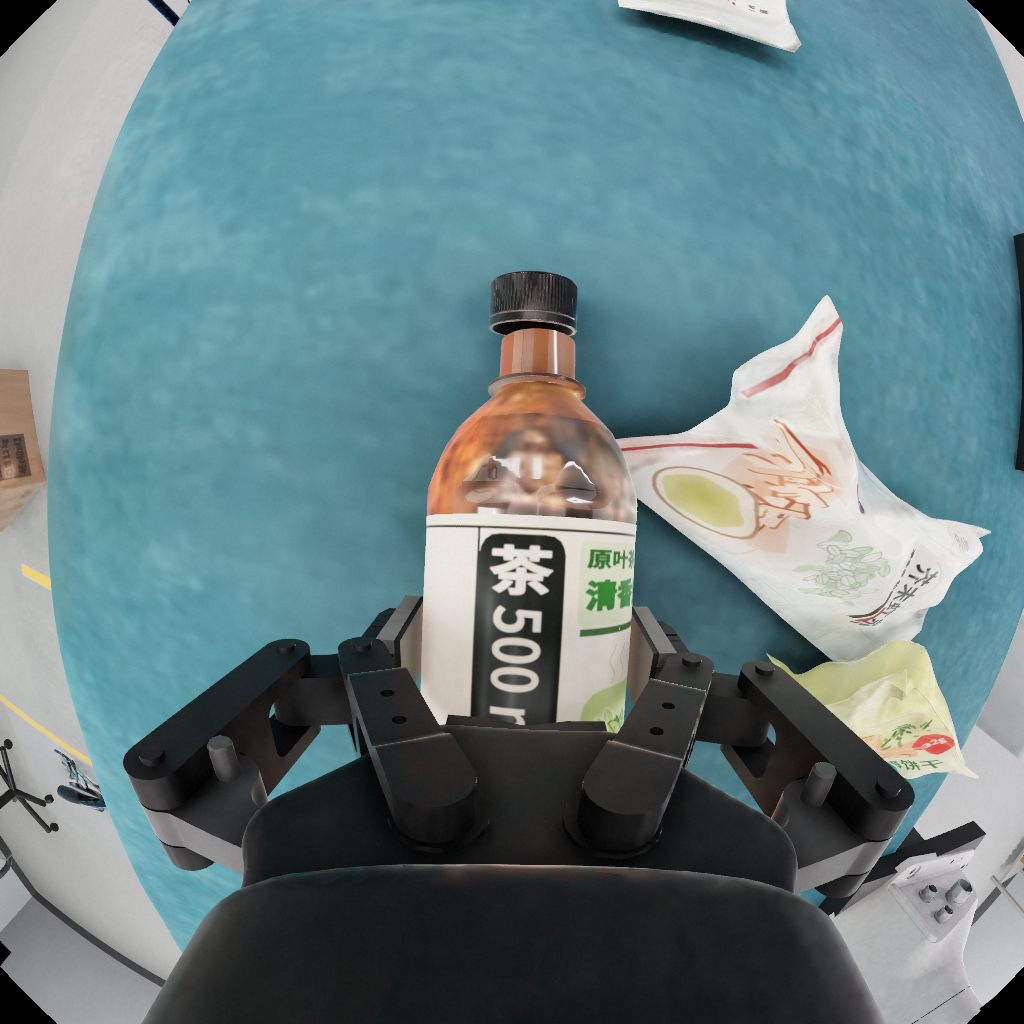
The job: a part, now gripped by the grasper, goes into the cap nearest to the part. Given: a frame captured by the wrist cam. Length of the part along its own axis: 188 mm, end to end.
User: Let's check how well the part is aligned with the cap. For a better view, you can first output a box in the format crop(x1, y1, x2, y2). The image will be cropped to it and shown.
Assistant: crop(310, 180, 680, 550)
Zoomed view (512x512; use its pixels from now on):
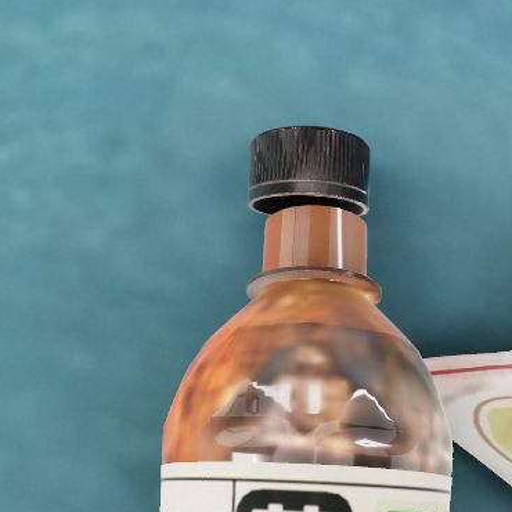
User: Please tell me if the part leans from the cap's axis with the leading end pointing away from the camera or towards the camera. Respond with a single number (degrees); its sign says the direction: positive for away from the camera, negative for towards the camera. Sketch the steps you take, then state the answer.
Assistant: If it were straight, the part would be seen about 79° from end-on
It's seen about 65° from end-on
Its back end leans 79 - 65 = 14° towards the camera, so its leading end points away from the camera
Answer: 14
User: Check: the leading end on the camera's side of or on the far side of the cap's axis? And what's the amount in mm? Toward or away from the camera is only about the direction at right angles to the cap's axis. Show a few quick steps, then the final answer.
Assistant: Leading end at (316, 227), cap at (308, 208)
Gap along the axis ≈ 4.8 mm
Pushed straight in, it lands at (316, 208)
Its miss has a component of 0.4 px away from the camera
Scale that way ≈ 0.85 px/mm
Offset = 0.4 / 0.85 = 0.5 mm
Answer: far side, 0.5 mm
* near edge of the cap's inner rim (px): (308, 195)
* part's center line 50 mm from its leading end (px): (308, 428)
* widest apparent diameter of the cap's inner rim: 111 px
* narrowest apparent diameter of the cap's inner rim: 23 px
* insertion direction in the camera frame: [0.04, -0.98, -0.17]
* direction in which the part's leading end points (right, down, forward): [0.05, -1.00, 0.07]
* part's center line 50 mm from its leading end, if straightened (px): (307, 428)
